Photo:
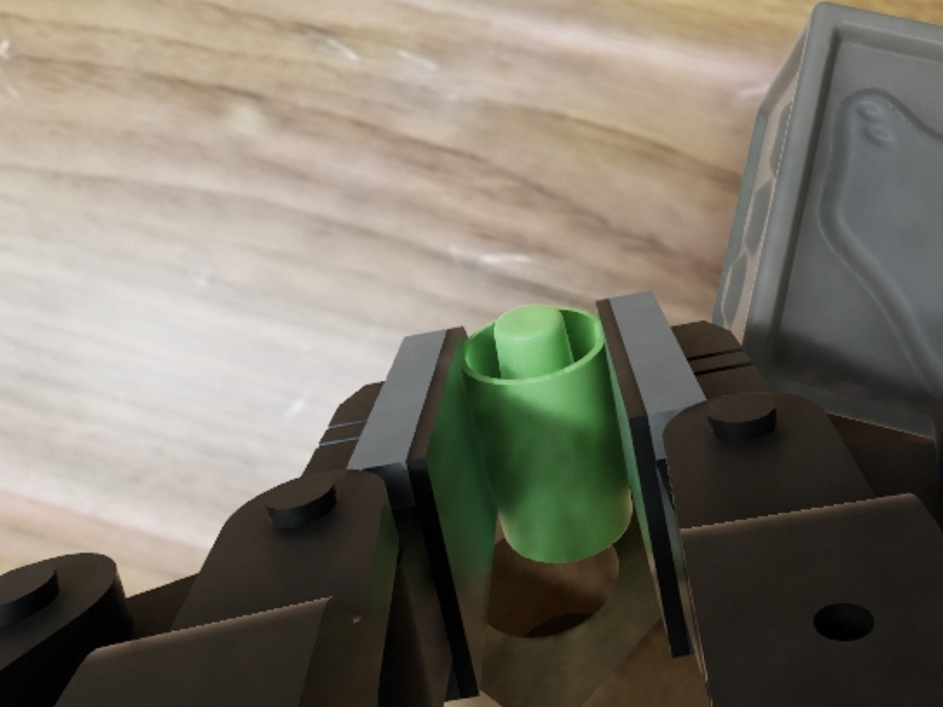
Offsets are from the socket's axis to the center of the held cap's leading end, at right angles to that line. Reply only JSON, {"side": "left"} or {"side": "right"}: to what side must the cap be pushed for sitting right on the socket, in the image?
{"side": "left"}
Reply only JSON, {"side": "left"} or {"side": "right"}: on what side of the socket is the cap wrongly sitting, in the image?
{"side": "right"}
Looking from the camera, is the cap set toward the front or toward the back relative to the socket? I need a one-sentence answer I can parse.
It is set toward the back.
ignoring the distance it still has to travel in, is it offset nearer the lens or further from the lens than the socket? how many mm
further from the lens, 3.9 mm
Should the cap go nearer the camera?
Yes
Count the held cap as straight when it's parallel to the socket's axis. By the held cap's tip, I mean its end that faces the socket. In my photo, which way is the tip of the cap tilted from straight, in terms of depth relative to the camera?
Toward the camera
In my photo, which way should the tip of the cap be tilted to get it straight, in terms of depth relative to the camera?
Away from the camera
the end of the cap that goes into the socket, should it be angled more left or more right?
right
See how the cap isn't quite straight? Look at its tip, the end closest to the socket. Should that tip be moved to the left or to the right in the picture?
Right
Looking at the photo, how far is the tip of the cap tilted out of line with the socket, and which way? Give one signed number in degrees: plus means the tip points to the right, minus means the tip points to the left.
-2°
